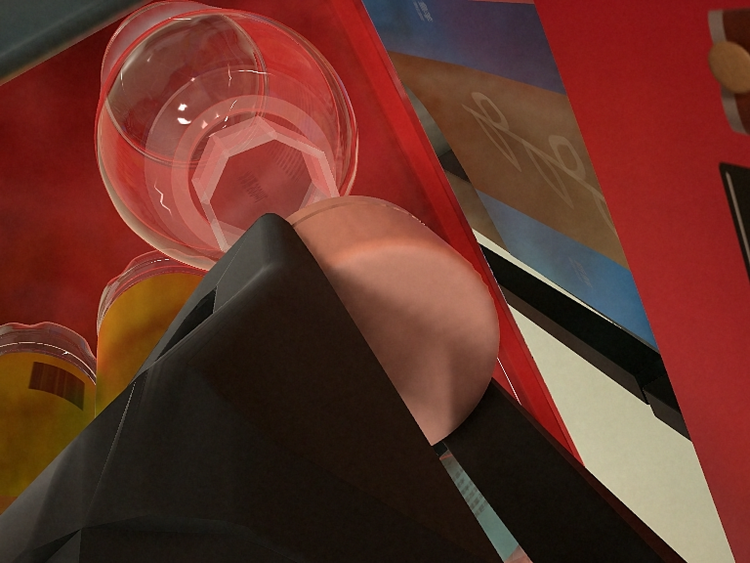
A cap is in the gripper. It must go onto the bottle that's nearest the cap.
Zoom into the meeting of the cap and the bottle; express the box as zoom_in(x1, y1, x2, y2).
zoom_in(120, 70, 560, 510)
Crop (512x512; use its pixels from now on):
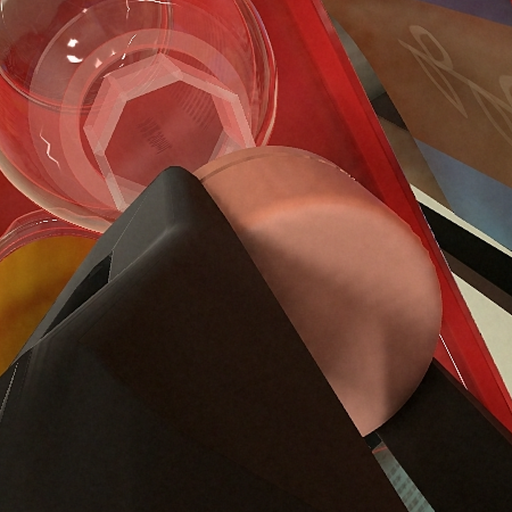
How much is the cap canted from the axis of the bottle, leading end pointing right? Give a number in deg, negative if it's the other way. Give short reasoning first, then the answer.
Leading end at [265, 267]
20 mm back along its center line: [315, 334]
If it were straight, that would be at [316, 335]
The difference has a component of 1.6 px left
At about 9.54 px/mm, that's 1.6 / 9.54 = 0.2 mm
Its tail end leans asin(0.2 / 20) = 1° that way, so its leading end points right
Answer: +1
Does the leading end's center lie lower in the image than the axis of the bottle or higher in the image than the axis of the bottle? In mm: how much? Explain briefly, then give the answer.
Leading end at [265, 267], bottle at [177, 152]
Gap along the axis ≈ 33.3 mm
Pushed straight on, it lands at [208, 191]
Its miss has a component of 40.7 px down in the image
Scale that way ≈ 6.5 px/mm
Offset = 40.7 / 6.5 = 6.3 mm
Answer: Lower, 6.3 mm
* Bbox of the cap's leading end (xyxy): [140, 145, 381, 378]
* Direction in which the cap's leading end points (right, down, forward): [-0.28, -0.32, 0.91]
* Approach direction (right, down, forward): [-0.29, -0.32, 0.90]
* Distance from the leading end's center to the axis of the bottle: 7.6 mm
